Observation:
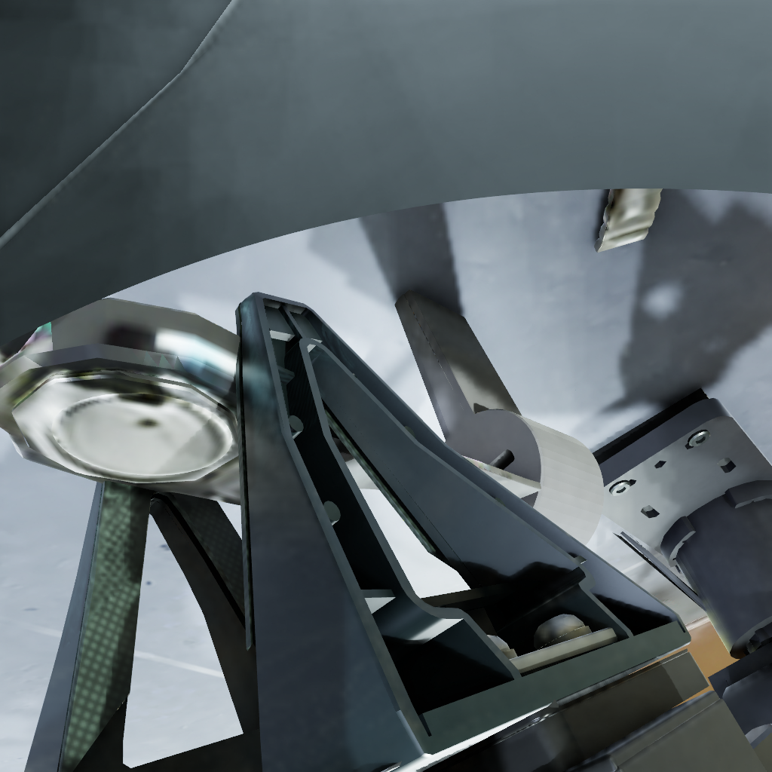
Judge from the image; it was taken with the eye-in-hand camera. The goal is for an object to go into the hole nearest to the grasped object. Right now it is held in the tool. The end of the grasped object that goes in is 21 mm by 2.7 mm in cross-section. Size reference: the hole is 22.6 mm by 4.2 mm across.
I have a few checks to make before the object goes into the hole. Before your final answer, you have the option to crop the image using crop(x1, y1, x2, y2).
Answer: crop(270, 270, 690, 690)
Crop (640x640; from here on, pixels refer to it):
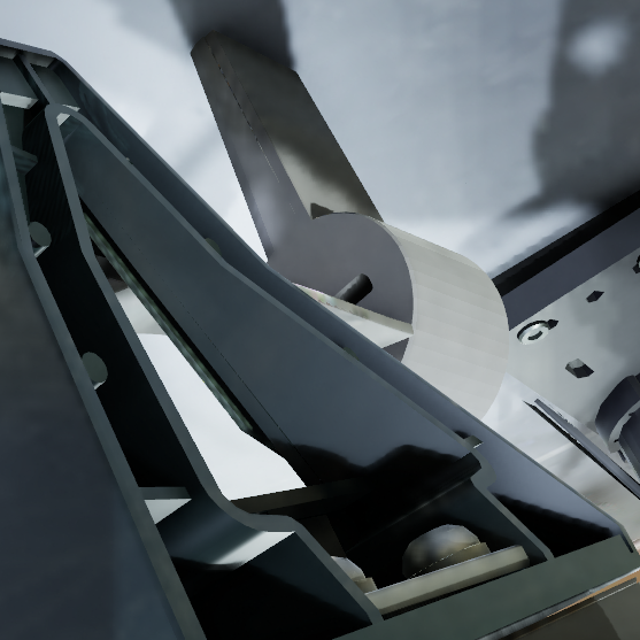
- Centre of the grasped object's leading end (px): [363, 350]
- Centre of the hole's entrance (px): [323, 318]
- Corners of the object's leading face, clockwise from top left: [315, 365], [412, 323], [414, 335], [317, 377]
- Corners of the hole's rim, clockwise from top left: [275, 347], [364, 269], [374, 288], [283, 366]
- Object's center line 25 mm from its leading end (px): [258, 316]
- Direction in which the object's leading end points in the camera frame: [0.73, 0.30, 0.62]
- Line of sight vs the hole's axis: 43°
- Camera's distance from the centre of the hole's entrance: 20.8 cm
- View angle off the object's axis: 41°
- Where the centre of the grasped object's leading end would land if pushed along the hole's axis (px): [366, 351]
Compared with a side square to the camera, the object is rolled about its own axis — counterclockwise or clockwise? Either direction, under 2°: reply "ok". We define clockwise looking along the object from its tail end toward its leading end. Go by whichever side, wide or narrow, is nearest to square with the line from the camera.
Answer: Counterclockwise
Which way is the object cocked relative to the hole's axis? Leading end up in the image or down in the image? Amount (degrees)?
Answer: 1° down
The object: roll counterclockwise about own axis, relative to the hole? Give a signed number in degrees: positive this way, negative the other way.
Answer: -16
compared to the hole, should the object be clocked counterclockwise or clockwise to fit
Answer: counterclockwise
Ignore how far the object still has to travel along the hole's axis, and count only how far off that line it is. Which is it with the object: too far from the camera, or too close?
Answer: Too close to the camera, 11.2 mm.
